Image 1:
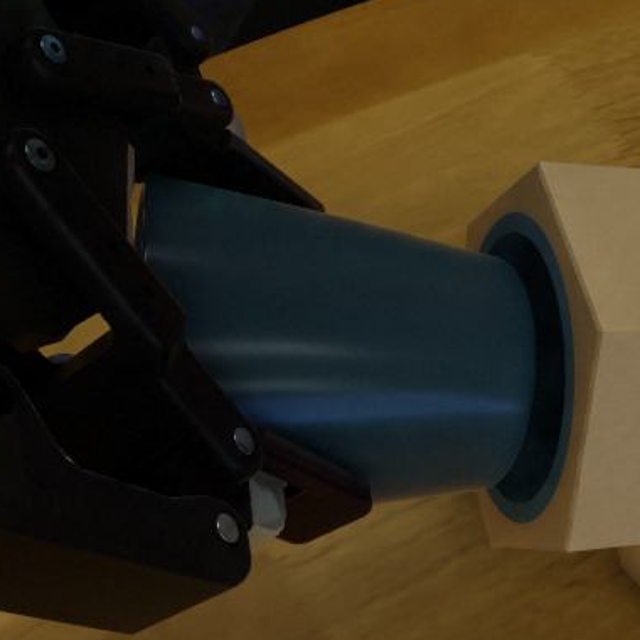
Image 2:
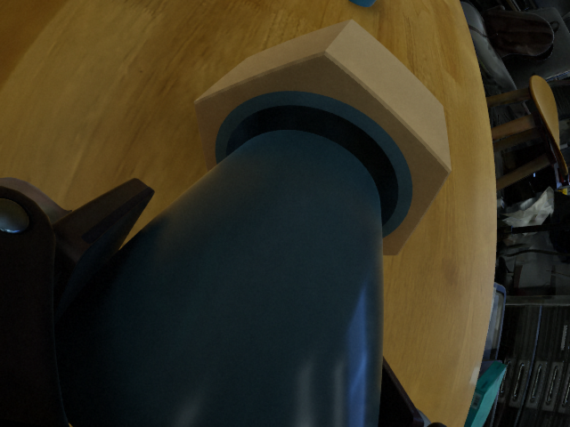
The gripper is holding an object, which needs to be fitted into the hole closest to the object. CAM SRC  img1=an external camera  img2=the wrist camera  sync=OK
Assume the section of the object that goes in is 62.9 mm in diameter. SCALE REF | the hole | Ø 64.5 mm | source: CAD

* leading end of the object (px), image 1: (489, 373)
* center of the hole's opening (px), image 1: (510, 368)
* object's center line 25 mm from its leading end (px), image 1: (388, 367)
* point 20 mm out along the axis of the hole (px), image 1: (429, 370)
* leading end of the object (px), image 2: (301, 197)
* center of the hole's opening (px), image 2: (306, 185)
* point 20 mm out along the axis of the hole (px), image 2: (287, 228)
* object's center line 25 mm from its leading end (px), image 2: (277, 252)
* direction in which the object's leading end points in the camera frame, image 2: [0.33, -0.67, 0.66]
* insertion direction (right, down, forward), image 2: [0.35, -0.74, 0.58]
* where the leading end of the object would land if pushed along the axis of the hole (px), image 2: (305, 188)
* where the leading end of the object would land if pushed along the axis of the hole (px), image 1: (509, 373)
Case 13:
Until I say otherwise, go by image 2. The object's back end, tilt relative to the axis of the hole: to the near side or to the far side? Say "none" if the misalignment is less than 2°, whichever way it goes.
near side
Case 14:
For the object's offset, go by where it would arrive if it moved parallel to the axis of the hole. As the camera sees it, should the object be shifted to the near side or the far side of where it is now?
the near side
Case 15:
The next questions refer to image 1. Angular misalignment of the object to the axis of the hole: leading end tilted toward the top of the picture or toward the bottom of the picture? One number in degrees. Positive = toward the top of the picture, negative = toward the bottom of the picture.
-5
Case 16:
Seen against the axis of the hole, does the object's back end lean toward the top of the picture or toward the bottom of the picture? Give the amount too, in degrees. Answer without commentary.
5° up
